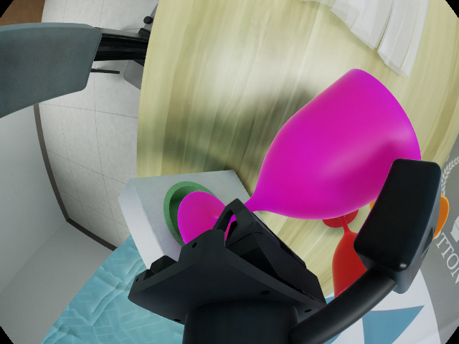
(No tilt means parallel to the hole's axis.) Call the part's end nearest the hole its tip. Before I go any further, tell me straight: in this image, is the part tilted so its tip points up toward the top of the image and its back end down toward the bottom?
Yes

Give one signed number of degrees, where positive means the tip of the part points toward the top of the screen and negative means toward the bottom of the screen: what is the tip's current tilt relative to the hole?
3

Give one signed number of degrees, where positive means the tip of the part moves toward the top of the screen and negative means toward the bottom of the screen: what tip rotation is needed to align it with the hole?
-3

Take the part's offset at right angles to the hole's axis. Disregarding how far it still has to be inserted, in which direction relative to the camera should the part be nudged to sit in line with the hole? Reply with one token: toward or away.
away

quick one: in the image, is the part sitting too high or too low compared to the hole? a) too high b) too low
b
